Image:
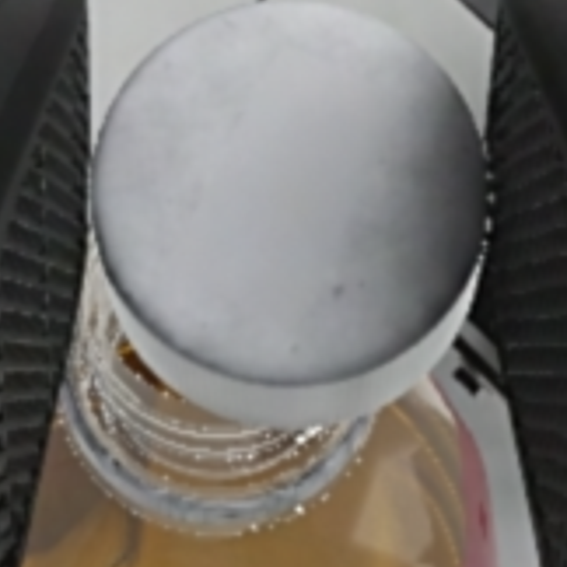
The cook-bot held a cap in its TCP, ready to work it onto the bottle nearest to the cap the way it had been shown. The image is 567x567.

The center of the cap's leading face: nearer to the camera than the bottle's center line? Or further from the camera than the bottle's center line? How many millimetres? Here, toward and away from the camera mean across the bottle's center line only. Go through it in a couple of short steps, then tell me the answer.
Leading end at (290, 233), bottle at (219, 282)
Gap along the axis ≈ 12.2 mm
Pushed straight on, it lands at (284, 306)
Its miss has a component of 19.5 px nearer to the camera
Scale that way ≈ 10.9 px/mm
Offset = 19.5 / 10.9 = 1.8 mm
Answer: Nearer, 1.8 mm

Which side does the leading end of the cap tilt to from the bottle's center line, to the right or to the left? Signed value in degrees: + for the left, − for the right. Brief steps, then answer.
Leading end at (290, 233)
10 mm back along its center line: (288, 185)
If it were straight, that would be at (296, 166)
The difference has a component of 6.3 px to the left
At about 13.21 px/mm, that's 6.3 / 13.21 = 0.5 mm
Its top leans asin(0.5 / 10) = 3° that way, so its leading end points to the right
Answer: -3

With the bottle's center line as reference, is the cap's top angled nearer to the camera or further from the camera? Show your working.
Leading end at (290, 233)
10 mm back along its center line: (288, 185)
If it were straight, that would be at (296, 166)
The difference has a component of 18.7 px nearer to the camera
At about 11.66 px/mm, that's 18.7 / 11.66 = 1.6 mm
Its top leans asin(1.6 / 10) = 9° that way, so its leading end points further from the camera
Answer: Nearer

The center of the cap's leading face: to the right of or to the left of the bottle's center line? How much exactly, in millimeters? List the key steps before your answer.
Leading end at (290, 233), bottle at (219, 282)
Gap along the axis ≈ 12.2 mm
Pushed straight on, it lands at (284, 306)
Its miss has a component of 66.0 px to the right
Scale that way ≈ 11.65 px/mm
Offset = 66.0 / 11.65 = 5.7 mm
Answer: Right, 5.7 mm

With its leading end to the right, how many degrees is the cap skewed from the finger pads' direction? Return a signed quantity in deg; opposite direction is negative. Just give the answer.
1

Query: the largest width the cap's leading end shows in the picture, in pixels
376 px

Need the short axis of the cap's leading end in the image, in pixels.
367 px

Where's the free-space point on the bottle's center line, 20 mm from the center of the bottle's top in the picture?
(222, 157)

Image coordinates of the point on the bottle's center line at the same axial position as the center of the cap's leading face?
(221, 209)
